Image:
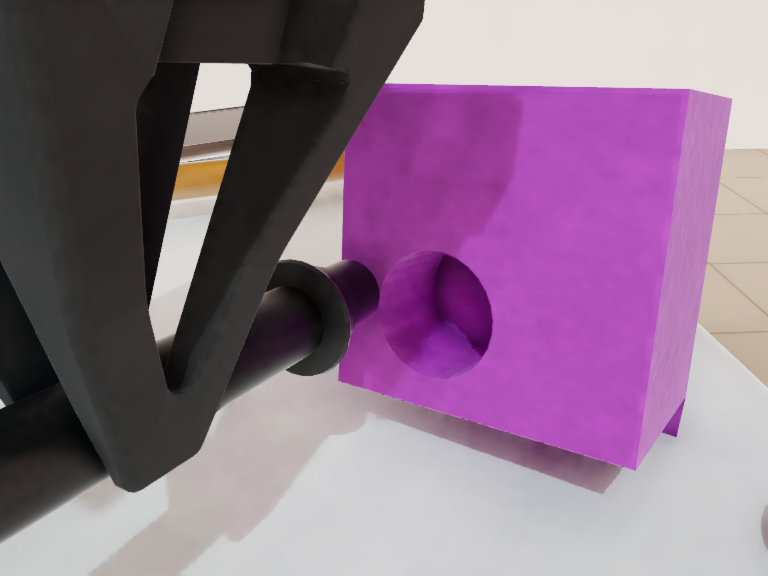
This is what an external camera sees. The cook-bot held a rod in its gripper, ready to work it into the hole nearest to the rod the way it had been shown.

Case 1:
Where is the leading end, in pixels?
[353, 289]
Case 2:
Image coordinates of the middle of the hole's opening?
[432, 315]
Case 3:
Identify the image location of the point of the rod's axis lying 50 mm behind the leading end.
[208, 365]
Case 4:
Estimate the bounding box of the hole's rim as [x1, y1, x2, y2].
[378, 250, 492, 378]
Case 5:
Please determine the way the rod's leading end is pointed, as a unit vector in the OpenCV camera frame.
[0.47, -0.26, 0.84]
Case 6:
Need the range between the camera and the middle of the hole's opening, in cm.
16.9 cm
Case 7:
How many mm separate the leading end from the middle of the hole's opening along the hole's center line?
12 mm
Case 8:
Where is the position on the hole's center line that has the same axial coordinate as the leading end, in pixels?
[406, 326]
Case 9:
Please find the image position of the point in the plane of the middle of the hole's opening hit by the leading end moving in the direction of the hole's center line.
[380, 281]
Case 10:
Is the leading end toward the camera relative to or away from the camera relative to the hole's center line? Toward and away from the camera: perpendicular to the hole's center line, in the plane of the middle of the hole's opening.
Away
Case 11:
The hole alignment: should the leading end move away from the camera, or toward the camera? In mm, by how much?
Toward, 11 mm
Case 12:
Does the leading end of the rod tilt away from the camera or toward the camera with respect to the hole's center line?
Away
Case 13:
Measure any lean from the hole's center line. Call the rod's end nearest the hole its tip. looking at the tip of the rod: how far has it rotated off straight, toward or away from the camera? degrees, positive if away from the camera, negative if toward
+3°
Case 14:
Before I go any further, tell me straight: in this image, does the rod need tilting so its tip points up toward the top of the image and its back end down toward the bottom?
No
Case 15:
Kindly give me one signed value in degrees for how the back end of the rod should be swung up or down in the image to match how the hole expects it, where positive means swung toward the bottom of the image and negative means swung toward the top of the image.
-6°
